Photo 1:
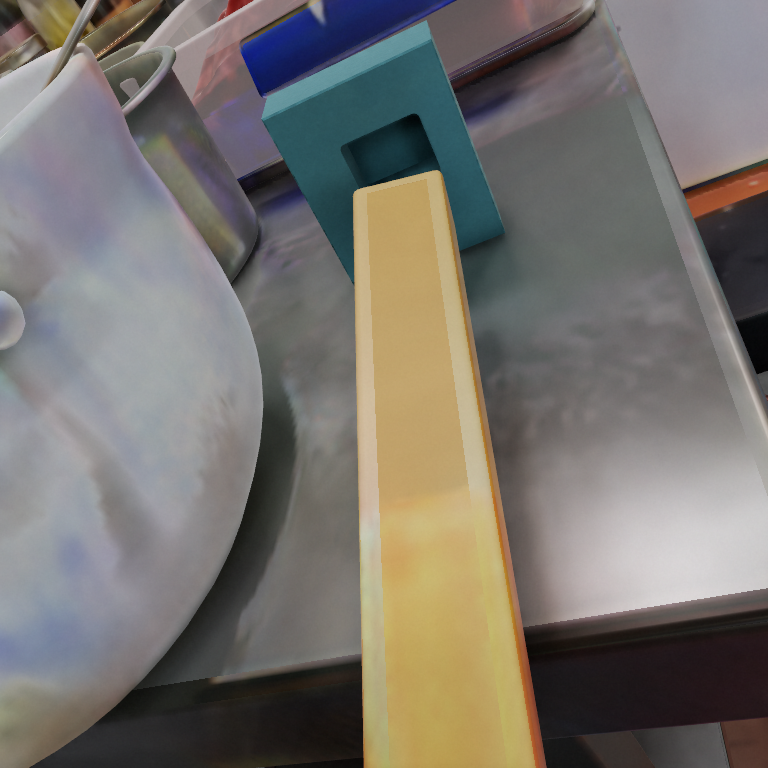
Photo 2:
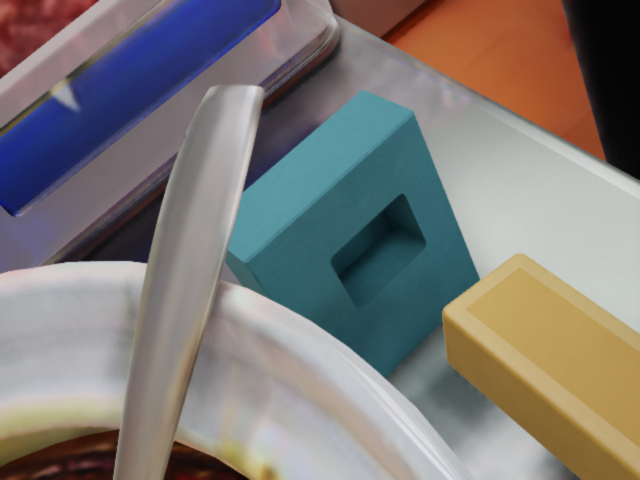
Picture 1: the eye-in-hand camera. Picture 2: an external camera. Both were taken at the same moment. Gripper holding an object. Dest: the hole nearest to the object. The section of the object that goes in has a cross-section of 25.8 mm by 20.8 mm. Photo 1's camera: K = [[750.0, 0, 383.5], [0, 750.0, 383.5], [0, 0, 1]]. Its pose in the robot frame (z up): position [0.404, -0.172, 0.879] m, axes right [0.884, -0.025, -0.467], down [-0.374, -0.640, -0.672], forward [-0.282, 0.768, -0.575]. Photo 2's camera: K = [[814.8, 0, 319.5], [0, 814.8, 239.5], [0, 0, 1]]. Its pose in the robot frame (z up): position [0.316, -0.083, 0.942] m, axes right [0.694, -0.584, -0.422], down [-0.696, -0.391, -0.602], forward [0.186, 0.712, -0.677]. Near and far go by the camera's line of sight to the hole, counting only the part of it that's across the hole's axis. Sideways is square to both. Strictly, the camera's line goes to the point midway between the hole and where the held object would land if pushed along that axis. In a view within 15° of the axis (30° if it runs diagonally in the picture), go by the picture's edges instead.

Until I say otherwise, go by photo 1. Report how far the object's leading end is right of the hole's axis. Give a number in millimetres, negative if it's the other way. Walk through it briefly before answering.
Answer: Leading end at (404, 207), hole at (391, 160)
Gap along the axis ≈ 33.7 mm
Pushed straight in, it lands at (399, 159)
Its miss has a component of 8.1 px right
Scale that way ≈ 3.1 px/mm
Offset = 8.1 / 3.1 = 2.6 mm
=> 2.6
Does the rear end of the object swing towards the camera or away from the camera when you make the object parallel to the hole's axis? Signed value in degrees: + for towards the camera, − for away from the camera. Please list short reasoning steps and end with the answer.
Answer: If it were straight, the object would be seen about 27° from end-on
It's seen about 35° from end-on
Its rear end leans 35 - 27 = 8° away from the camera, so its leading end points towards the camera
=> 8
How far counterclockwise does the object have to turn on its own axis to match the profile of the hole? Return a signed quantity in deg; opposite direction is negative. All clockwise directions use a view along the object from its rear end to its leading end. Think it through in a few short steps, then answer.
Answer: Across its leading end, its midline runs from (362, 217) to (447, 196)
Matched to the hole, that would run from (364, 222) to (445, 191)
So it's rolled about 9° clockwise
=> 9
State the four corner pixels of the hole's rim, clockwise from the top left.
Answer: (338, 146), (417, 111), (442, 172), (367, 204)
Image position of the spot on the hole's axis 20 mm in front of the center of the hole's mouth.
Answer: (393, 187)
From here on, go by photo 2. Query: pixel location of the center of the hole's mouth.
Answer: (380, 252)
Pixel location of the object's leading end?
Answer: (479, 305)
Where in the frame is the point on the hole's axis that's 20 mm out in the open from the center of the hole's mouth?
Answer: (432, 285)
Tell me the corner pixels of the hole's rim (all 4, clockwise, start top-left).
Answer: (328, 260), (403, 191), (427, 245), (358, 311)
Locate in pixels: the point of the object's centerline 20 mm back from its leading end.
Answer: (544, 355)
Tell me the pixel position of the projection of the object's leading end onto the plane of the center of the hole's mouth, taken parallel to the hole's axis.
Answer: (388, 248)
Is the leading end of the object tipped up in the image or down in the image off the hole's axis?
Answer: up
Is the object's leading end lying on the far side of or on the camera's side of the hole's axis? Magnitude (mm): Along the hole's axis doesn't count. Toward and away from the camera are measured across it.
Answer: 1.7 mm to the far side
